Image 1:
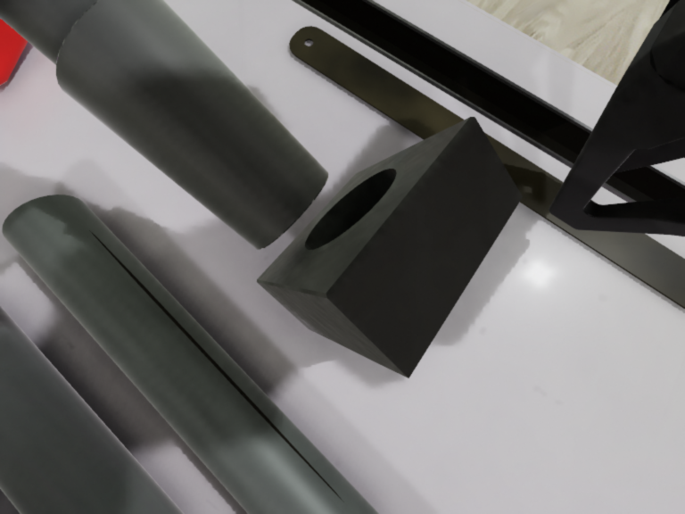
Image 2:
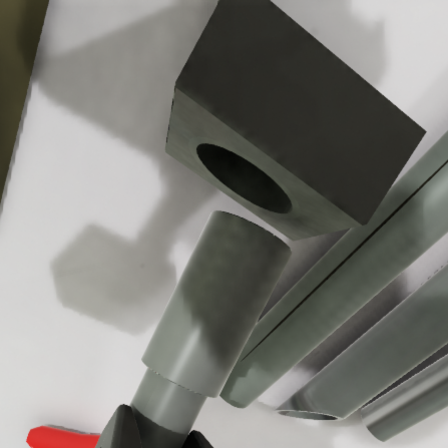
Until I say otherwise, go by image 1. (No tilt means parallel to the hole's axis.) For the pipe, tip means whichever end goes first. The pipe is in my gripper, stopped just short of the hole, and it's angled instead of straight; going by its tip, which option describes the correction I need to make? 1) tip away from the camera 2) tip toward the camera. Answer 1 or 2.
2
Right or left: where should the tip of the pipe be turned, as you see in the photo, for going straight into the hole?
left
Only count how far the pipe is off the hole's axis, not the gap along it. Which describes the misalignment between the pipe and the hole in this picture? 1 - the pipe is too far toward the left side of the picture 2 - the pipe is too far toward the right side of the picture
1
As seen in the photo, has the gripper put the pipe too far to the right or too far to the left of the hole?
It has put it too far to the left.
